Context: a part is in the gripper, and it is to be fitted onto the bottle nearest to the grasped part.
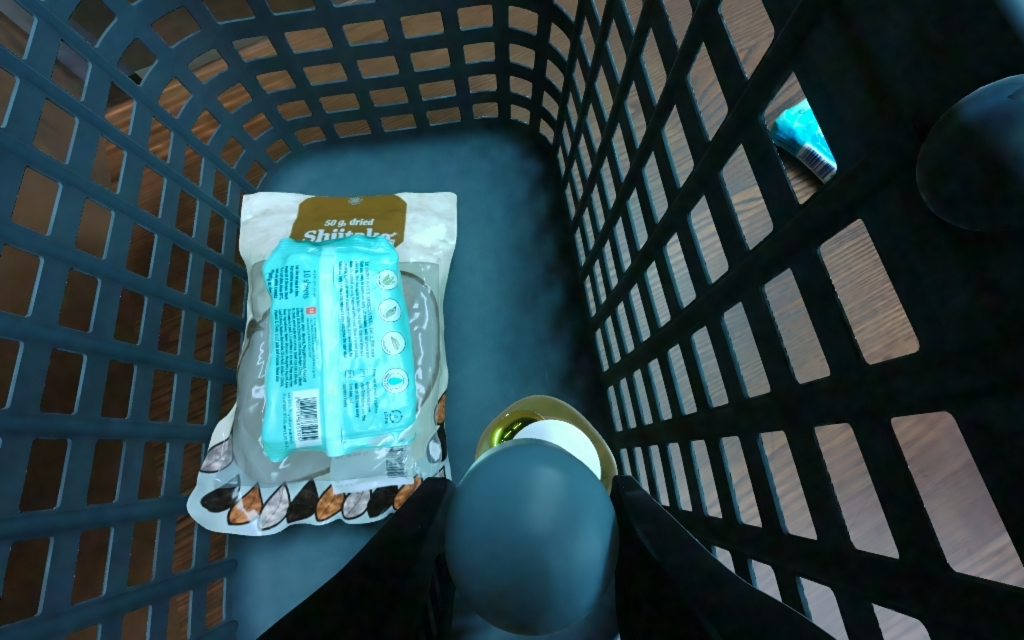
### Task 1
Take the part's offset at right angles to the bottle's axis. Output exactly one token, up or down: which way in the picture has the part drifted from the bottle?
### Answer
down
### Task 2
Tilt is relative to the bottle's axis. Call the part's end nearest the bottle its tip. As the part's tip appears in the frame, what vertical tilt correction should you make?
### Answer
Tip tilted down
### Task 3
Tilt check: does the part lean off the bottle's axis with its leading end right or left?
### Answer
left
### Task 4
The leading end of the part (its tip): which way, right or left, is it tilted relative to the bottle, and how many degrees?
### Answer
Left, 2.2°
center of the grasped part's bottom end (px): (527, 513)
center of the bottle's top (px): (551, 469)
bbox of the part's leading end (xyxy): [455, 438, 600, 594]
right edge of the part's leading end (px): (600, 513)
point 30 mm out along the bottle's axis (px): (557, 472)
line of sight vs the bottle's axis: 2.9 deg
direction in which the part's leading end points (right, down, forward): [0.00, 0.23, 0.97]
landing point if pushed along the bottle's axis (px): (528, 505)
